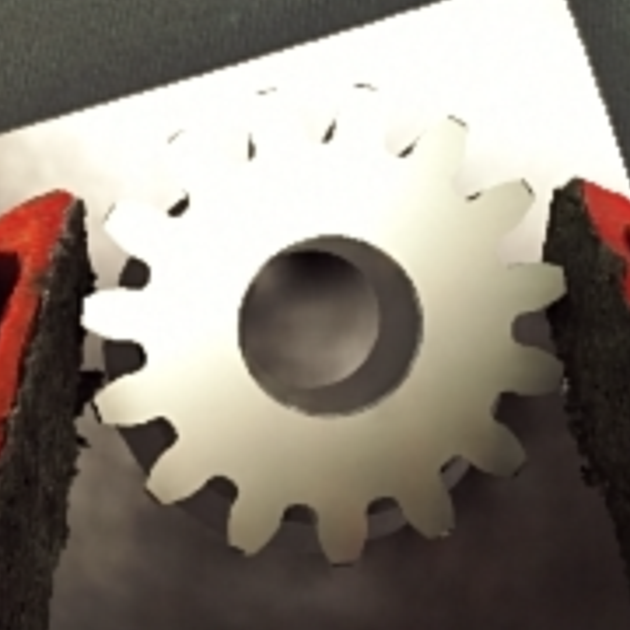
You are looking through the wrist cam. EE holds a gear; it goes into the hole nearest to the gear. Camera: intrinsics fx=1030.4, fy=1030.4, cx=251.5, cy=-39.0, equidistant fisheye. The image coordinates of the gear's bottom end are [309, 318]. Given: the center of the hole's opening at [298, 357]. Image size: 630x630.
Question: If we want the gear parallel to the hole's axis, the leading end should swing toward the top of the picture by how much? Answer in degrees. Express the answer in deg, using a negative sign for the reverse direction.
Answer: -0.8

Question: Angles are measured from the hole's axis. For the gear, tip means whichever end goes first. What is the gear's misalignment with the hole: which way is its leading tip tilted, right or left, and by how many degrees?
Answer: Left, 10.7 degrees

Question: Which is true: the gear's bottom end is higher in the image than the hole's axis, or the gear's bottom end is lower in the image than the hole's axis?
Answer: Higher

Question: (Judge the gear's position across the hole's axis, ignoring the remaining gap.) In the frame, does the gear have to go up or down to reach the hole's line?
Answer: It has to go down in the frame.
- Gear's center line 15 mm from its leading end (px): [321, 322]
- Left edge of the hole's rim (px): [102, 353]
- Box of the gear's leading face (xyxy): [113, 129, 499, 508]
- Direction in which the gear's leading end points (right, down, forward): [-0.02, 0.31, 0.95]

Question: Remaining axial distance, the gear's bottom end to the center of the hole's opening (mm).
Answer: Hard to tell when looking along the axis: roughly 0 to 12 mm. A side view would settle it.
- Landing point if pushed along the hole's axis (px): [315, 317]
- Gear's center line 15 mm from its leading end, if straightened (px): [291, 320]
